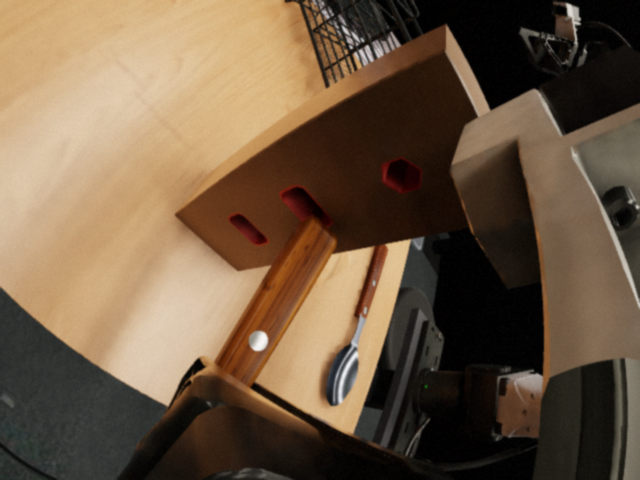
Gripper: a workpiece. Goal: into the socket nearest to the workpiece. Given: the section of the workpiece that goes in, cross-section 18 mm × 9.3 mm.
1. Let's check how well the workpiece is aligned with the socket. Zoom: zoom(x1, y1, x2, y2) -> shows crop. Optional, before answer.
zoom(220, 160, 440, 380)
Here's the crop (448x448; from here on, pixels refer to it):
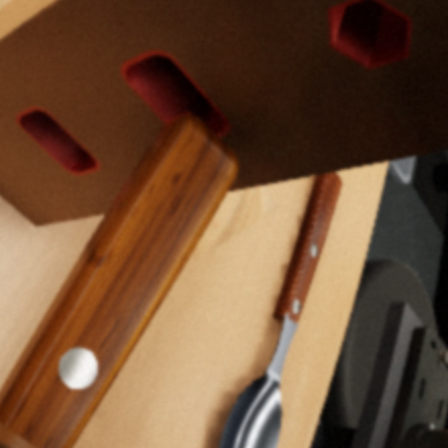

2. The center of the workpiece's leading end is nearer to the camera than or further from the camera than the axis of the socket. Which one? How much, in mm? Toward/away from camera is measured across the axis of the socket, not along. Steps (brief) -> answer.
Leading end at (209, 134), socket at (175, 99)
Gap along the axis ≈ 2.5 mm
Pushed straight in, it lands at (214, 126)
Its miss has a component of 5.5 px further from the camera
Scale that way ≈ 2.91 px/mm
Offset = 5.5 / 2.91 = 1.9 mm
=> 1.9 mm further

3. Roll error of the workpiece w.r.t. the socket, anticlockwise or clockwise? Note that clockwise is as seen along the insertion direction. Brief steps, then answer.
Across its leading end, its midline runs from (183, 110) to (235, 158)
Matched to the socket, that would run from (187, 108) to (231, 158)
So it's rolled about 10° anticlockwise
=> Anticlockwise

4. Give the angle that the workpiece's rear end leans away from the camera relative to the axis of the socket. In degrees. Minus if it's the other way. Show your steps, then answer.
If it were straight, the workpiece would be seen about 53° from end-on
It's seen about 58° from end-on
Its rear end leans 58 - 53 = 5° further from the camera, so its leading end points nearer to the camera
=> +5

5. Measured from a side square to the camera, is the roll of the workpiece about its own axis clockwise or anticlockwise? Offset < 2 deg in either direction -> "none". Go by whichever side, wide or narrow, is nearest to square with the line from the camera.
Clockwise

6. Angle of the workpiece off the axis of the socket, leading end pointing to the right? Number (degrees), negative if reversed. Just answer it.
+4

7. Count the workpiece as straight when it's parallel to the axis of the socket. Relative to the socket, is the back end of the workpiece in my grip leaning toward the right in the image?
No
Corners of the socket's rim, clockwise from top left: (118, 70), (163, 50), (232, 129), (185, 142)
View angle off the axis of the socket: 52 deg
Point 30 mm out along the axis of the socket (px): (112, 212)
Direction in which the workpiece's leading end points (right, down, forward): [0.45, -0.75, 0.49]
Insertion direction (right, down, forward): [0.36, -0.75, 0.56]
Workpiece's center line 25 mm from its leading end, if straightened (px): (163, 230)
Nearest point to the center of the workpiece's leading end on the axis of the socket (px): (170, 107)
